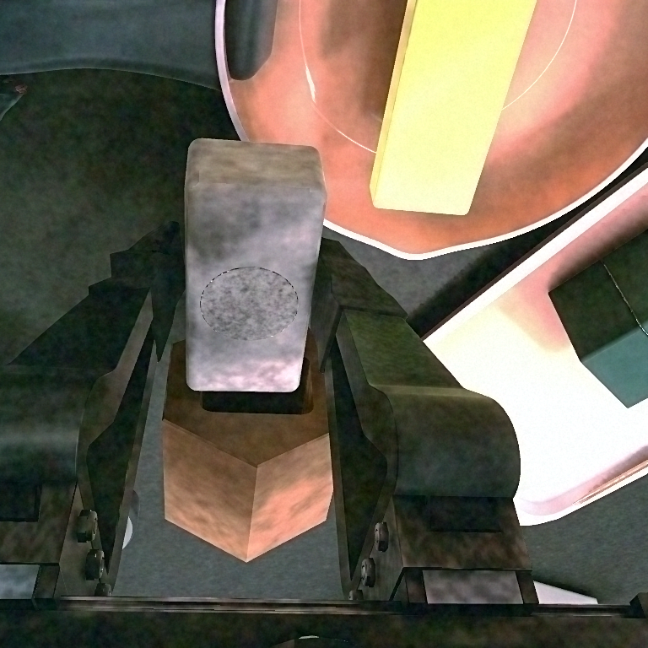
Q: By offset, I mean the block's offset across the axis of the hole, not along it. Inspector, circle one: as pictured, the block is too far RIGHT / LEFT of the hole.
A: Left
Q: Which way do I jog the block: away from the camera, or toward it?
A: toward
